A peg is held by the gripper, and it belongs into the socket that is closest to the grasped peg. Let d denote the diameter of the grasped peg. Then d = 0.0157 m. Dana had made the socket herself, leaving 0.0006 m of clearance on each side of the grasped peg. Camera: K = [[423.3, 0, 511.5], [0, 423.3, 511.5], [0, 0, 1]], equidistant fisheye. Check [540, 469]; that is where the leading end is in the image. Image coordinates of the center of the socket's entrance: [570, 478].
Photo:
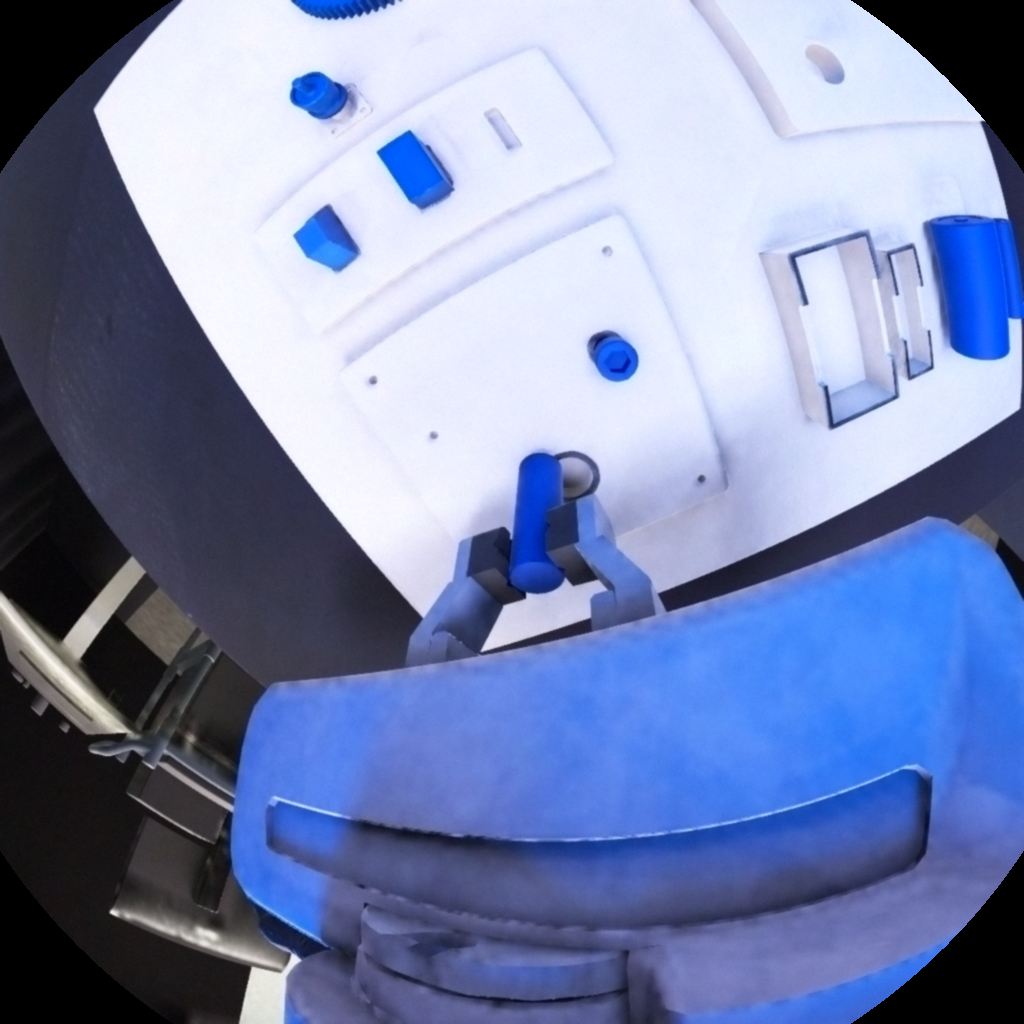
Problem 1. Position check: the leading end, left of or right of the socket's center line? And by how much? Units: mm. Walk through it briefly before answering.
Leading end at [540, 469], socket at [570, 478]
Gap along the axis ≈ 1.9 mm
Pushed straight in, it lands at [540, 467]
Its miss has a component of 28.8 px left
Scale that way ≈ 2.72 px/mm
Offset = 28.8 / 2.72 = 10.6 mm
Final answer: left, 10.6 mm
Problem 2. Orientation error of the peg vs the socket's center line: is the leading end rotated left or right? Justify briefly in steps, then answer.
Leading end at [540, 469]
30 mm back along its center line: [538, 529]
If it were straight, that would be at [539, 514]
The difference has a component of 2.7 px left
At about 3.28 px/mm, that's 2.7 / 3.28 = 0.8 mm
Its rear end leans asin(0.8 / 30) = 2° that way, so its leading end points right
Final answer: right
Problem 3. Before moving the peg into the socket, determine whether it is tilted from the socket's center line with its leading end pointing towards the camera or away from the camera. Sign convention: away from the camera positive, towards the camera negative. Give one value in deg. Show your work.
If it were straight, the peg would be seen about 27° from end-on
It's seen about 38° from end-on
Its rear end leans 38 - 27 = 11° away from the camera, so its leading end points towards the camera
Final answer: -11
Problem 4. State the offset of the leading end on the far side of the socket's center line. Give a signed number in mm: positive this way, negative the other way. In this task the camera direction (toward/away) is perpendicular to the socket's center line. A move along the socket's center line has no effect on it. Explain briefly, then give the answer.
Leading end at [540, 469], socket at [570, 478]
Gap along the axis ≈ 1.9 mm
Pushed straight in, it lands at [540, 467]
Its miss has a component of 12.6 px towards the camera
Scale that way ≈ 2.42 px/mm
Offset = 12.6 / 2.42 = 5.2 mm
Final answer: -5.2
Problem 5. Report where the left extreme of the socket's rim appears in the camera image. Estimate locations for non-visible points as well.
[546, 479]
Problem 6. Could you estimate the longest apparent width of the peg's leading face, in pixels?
43 px
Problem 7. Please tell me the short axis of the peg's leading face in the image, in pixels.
34 px
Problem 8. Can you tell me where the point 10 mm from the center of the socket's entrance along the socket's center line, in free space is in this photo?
[571, 491]
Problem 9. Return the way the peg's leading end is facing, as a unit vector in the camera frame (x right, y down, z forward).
[0.07, -0.69, 0.72]
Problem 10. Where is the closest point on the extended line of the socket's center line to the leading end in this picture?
[570, 480]
